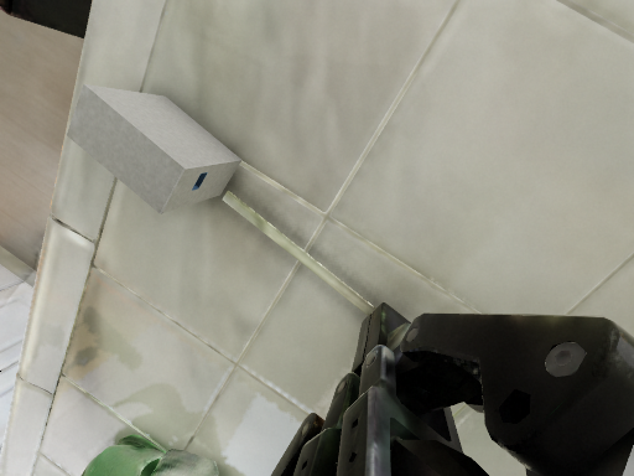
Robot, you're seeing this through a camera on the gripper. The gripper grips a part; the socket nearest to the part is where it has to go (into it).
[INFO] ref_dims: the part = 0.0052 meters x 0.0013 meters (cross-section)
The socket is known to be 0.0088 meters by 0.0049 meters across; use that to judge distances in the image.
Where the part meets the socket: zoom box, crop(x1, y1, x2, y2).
crop(170, 140, 300, 270)
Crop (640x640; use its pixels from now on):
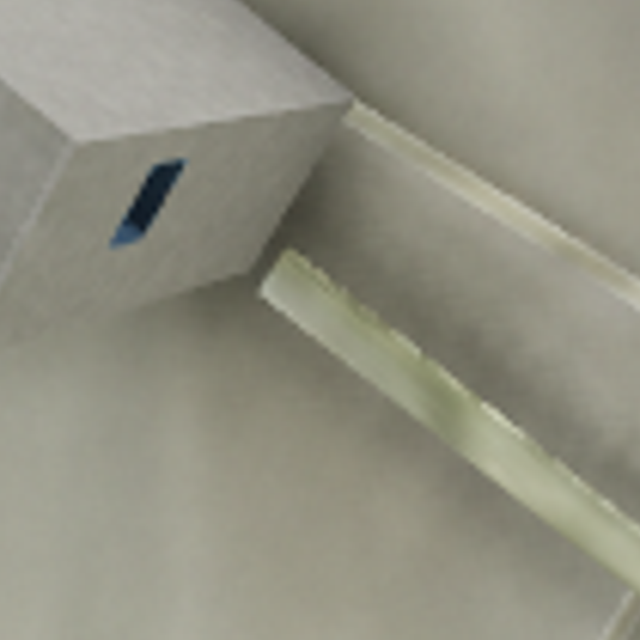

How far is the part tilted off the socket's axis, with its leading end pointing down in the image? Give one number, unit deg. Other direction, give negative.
+1

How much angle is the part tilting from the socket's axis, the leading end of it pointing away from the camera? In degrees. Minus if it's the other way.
-2

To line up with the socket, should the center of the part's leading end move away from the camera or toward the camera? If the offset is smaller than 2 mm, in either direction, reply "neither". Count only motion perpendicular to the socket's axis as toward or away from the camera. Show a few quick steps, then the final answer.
Leading end at (274, 270), socket at (147, 203)
Gap along the axis ≈ 9.2 mm
Pushed straight in, it lands at (197, 205)
Its miss has a component of 38.1 px away from the camera
Scale that way ≈ 4.43 px/mm
Offset = 38.1 / 4.43 = 8.6 mm
Final answer: toward
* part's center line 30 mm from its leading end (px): (533, 477)
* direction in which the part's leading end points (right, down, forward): [-0.78, -0.62, -0.02]
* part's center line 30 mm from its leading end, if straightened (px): (528, 482)
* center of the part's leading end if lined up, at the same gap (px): (230, 272)
